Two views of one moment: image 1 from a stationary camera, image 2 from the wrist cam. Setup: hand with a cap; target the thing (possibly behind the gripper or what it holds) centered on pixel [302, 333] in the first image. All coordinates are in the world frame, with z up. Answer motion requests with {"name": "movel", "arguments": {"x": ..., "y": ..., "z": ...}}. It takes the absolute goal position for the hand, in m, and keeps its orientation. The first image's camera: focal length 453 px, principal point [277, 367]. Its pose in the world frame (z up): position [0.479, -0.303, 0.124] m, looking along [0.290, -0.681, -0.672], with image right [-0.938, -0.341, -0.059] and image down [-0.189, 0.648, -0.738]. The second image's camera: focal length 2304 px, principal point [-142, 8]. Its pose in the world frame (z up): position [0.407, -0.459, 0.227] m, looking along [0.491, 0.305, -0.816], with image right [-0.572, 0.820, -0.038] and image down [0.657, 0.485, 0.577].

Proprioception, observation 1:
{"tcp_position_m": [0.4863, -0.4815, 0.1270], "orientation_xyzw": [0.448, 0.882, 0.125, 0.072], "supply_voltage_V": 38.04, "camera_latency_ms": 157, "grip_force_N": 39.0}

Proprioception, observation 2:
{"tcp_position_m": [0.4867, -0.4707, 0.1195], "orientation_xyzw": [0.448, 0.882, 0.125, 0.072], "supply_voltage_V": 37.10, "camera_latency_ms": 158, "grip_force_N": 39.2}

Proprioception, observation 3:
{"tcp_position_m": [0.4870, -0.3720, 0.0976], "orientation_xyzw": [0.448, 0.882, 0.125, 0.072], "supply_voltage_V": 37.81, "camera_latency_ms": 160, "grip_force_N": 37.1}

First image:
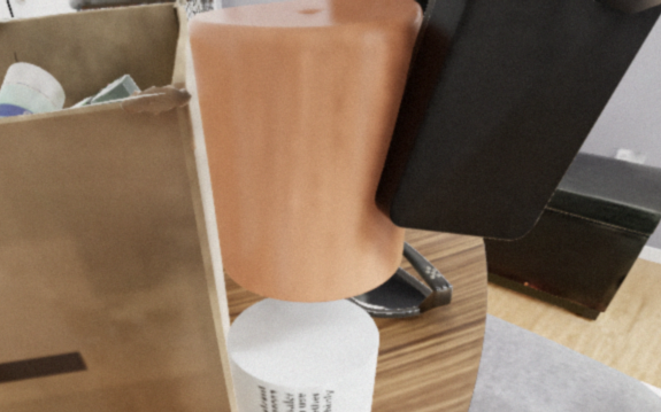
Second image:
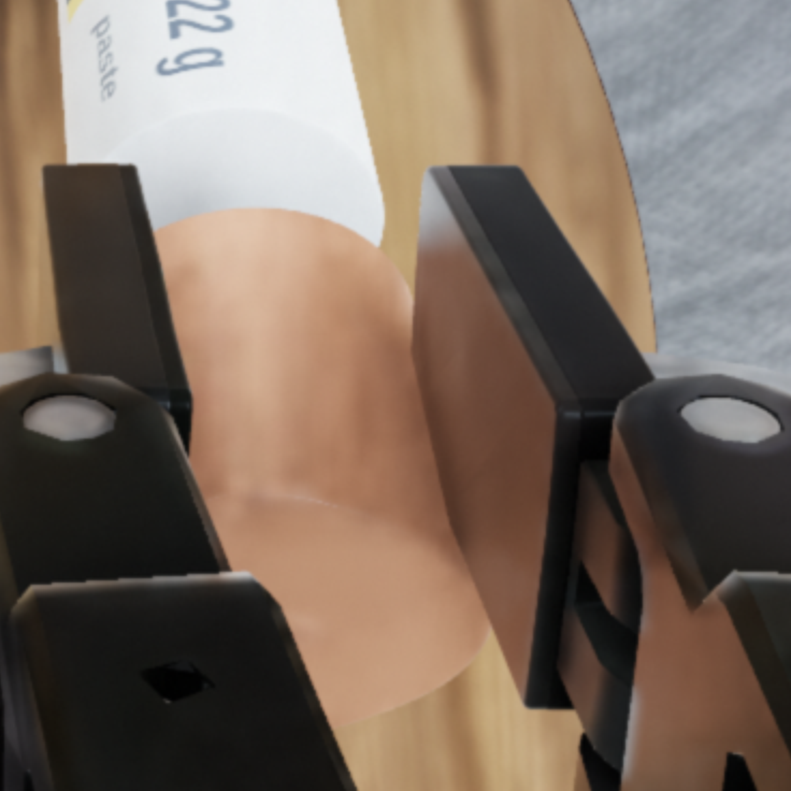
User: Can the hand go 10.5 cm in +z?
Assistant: {"name": "movel", "arguments": {"x": 0.4870, "y": -0.3720, "z": 0.2026}}
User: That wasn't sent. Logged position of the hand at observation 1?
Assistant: [0.4863, -0.4815, 0.1270]
